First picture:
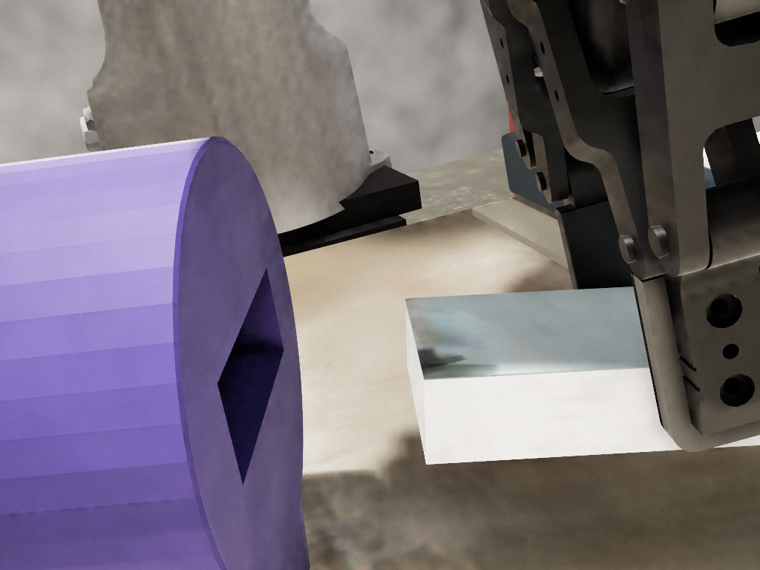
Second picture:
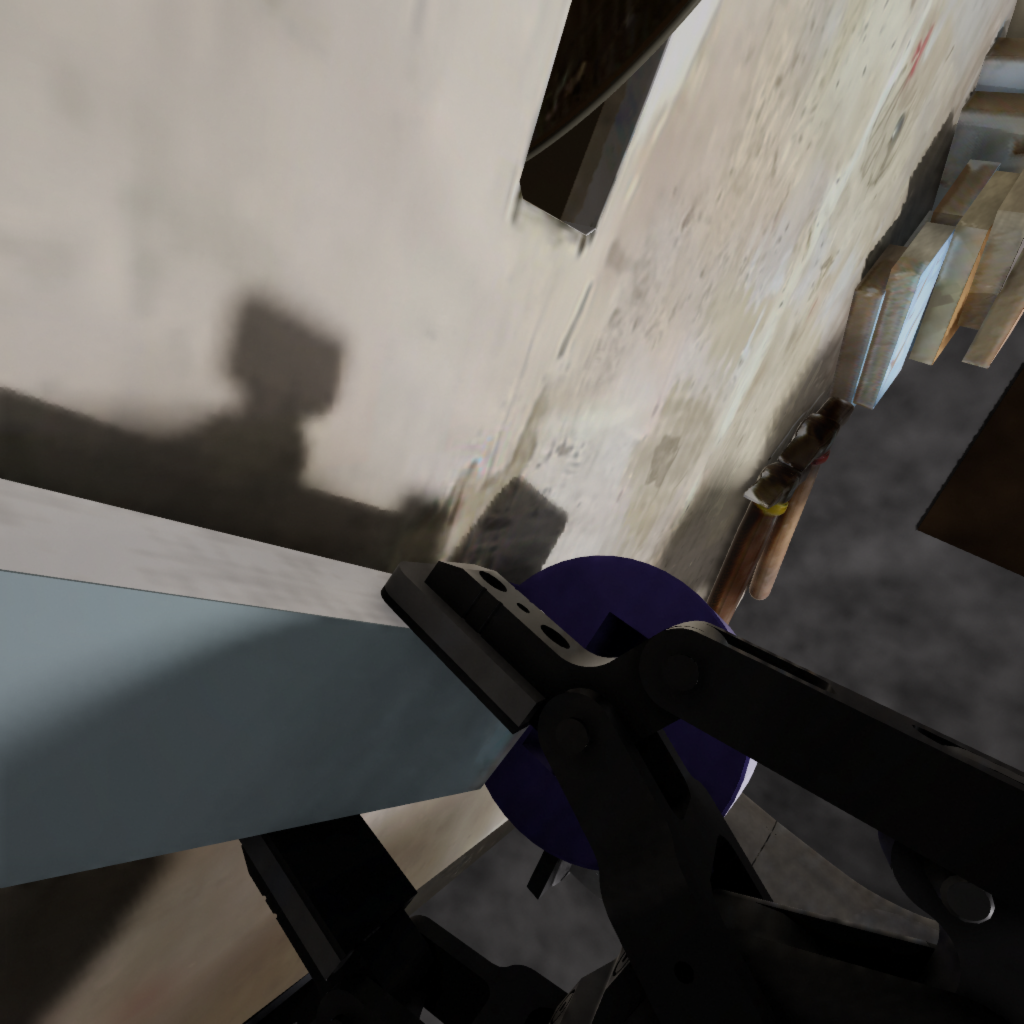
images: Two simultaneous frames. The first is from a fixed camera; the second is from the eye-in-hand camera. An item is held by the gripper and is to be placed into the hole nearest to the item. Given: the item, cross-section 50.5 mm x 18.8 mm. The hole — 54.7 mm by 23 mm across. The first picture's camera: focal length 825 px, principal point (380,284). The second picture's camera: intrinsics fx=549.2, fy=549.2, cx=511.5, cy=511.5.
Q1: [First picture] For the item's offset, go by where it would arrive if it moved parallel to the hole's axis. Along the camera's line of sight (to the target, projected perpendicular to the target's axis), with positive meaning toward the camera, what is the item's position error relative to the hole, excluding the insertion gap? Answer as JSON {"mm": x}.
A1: {"mm": -12}
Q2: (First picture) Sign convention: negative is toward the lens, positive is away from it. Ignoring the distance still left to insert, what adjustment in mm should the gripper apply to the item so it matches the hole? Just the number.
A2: -12
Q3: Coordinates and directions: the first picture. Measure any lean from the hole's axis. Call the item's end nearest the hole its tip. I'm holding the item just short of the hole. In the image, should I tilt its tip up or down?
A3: Down
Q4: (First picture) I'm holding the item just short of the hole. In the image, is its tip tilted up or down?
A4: Up
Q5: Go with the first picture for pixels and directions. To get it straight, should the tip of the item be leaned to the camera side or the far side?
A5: Lean it 7° to the far side.
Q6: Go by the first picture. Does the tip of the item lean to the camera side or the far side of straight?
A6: It leans to the camera side, by 7°.
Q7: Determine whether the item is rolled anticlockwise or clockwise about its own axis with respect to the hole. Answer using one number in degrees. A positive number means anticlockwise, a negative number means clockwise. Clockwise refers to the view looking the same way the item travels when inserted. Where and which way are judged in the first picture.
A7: -6
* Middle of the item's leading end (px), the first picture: (414,371)
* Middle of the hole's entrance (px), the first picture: (256,364)
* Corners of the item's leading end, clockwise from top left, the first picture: (405,298), (423,378), (426,464), (407,366)
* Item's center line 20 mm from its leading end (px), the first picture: (501,367)
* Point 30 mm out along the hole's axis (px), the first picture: (392,350)
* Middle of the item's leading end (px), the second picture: (511,698)
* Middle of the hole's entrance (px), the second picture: (592,699)
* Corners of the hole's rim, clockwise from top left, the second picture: (609,611), (666,651), (573,793), (522,744)
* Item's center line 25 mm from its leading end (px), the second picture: (455,698)
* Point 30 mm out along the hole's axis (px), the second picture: (557,698)
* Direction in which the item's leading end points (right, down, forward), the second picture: [0.57, 0.27, 0.78]
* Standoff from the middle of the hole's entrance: 33 mm
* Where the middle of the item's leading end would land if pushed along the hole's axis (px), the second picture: (555,699)
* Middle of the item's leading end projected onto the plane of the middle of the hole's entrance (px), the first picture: (271,386)
